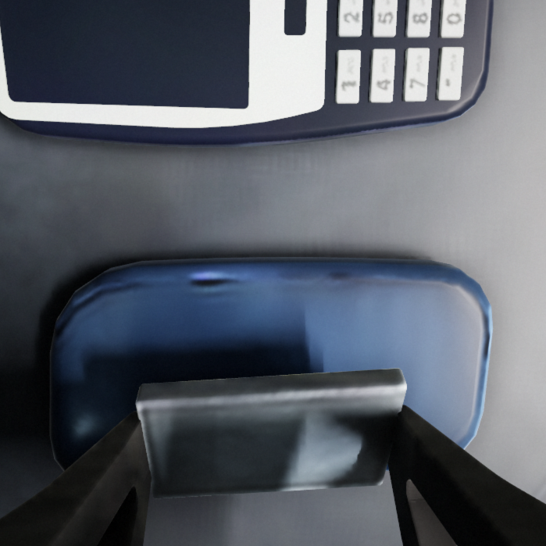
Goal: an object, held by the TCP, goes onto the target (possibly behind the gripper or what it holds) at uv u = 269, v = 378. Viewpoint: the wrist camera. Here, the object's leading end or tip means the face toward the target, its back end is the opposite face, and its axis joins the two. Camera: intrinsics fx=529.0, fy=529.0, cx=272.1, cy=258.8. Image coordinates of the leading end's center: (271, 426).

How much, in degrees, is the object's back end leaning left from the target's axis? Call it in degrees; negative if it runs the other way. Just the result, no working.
-1
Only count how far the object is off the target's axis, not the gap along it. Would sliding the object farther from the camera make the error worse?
Yes
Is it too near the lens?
No
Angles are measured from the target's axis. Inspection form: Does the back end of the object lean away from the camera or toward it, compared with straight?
The back end leans 22° away from the camera.
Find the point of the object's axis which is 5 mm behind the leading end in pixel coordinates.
(271, 445)
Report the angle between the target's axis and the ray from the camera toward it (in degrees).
21 degrees
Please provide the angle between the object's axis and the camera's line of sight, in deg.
48 degrees
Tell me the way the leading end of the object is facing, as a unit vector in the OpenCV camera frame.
[-0.03, -0.51, 0.86]
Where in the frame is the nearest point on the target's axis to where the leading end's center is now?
(269, 413)
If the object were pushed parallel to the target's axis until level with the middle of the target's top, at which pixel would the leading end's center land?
(270, 389)
